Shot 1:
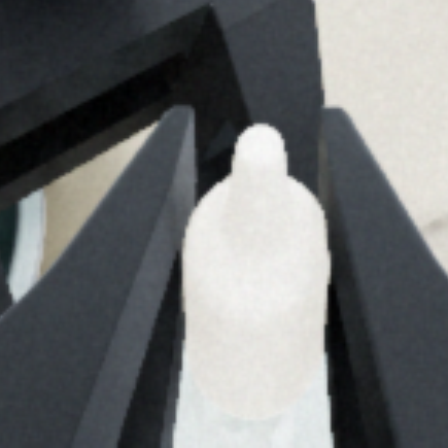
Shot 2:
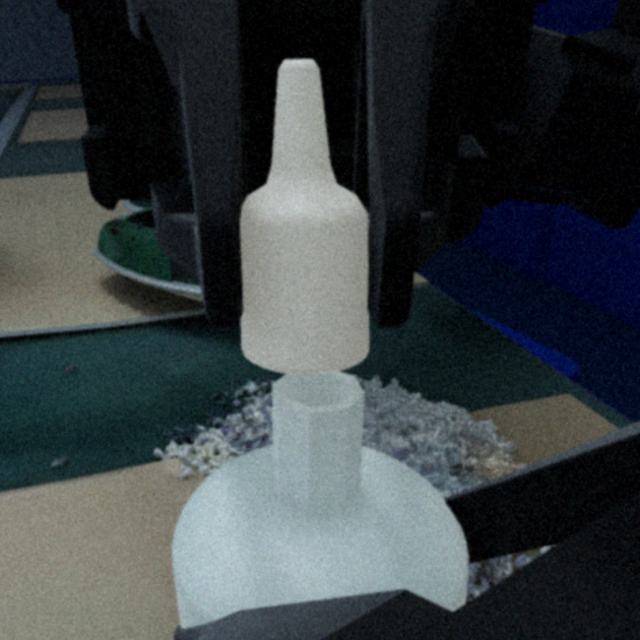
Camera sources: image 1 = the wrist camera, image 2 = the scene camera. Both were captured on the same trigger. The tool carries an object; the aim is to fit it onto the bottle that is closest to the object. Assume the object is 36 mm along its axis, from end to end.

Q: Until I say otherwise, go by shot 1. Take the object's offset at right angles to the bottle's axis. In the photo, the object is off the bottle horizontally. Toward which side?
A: The right side
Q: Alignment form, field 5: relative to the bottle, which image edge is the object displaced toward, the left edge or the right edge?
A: Right edge
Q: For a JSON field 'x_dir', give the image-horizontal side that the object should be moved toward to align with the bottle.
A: left
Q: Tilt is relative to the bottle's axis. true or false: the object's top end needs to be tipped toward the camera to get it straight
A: false
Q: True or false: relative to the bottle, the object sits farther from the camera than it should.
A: True
